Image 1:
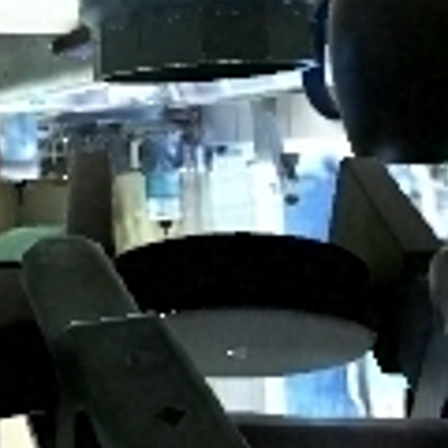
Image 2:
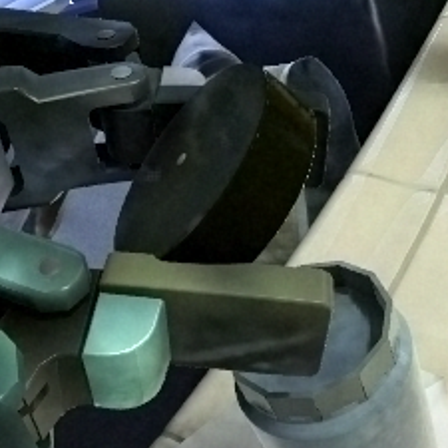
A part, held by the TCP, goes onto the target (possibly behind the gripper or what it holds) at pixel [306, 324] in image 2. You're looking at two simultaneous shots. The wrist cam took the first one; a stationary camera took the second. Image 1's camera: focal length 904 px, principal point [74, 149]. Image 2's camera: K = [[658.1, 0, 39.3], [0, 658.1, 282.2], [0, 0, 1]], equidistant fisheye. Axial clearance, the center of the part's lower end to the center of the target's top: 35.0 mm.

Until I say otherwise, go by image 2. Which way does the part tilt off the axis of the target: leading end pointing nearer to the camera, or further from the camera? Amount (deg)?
nearer, 5 degrees
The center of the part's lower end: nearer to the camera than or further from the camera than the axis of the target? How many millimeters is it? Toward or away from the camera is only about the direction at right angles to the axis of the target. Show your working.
Image 2: leading end at [233, 196], target at [306, 324]
Image 1: leading end at [231, 278], target at [204, 73]
Let g be the gap along the axis, d the offset away from image 2's camera, and s the offset to the right in image 2
s ≈ -2.0 mm
In image 2 it looks 26.8 mm out along the axis: 0.71 g + 0.7 d + 0.01 s = 26.8
In image 1 it looks 34.7 mm out along the axis: 1.0 g - 0.02 d + 0.09 s = 34.7
Solving: g = 34.9 mm, d = 2.9 mm
Final answer: further, 2.9 mm
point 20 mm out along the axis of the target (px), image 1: [212, 189]
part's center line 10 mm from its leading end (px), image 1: [234, 336]
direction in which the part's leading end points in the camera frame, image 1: [0.03, -0.90, 0.44]
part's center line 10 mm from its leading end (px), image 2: [191, 167]
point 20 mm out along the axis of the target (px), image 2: [275, 257]
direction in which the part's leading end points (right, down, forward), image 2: [0.85, 0.48, 0.24]
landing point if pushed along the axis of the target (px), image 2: [294, 320]
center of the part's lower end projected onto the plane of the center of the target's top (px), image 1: [218, 71]
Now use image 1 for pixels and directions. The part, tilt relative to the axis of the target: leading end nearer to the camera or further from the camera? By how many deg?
further, 26 degrees
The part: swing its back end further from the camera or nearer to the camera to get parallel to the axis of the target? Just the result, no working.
further
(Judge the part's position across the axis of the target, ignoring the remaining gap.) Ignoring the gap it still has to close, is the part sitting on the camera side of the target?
Yes
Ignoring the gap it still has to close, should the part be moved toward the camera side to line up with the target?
No
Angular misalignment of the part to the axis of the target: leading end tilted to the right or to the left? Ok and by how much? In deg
right, 1 degree
